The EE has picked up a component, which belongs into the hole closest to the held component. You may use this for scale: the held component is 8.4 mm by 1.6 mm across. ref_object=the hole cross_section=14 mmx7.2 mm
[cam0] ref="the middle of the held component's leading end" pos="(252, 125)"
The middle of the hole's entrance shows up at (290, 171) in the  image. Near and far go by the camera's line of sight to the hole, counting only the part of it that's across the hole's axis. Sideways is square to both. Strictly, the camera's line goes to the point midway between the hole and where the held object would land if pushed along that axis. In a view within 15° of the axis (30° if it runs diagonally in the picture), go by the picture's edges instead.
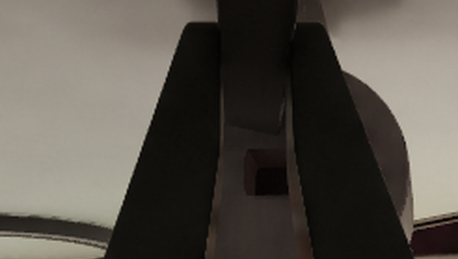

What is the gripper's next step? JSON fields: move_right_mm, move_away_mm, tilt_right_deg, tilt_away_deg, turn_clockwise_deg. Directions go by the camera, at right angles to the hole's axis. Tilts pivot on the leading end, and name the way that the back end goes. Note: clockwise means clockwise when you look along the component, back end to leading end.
{"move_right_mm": 1.8, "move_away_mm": -7.5, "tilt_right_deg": -7, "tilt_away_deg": 7, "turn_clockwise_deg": -12}

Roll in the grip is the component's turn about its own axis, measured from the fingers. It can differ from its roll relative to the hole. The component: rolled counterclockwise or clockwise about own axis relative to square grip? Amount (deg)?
clockwise, 13 degrees

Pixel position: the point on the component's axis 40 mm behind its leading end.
(256, 39)

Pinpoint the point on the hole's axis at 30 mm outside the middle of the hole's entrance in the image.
(259, 110)

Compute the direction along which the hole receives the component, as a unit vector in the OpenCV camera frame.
[0.10, 0.34, 0.93]

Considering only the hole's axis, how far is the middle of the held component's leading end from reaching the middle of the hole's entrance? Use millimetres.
4.9 mm

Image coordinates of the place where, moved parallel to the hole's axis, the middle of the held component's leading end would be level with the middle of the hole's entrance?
(257, 134)
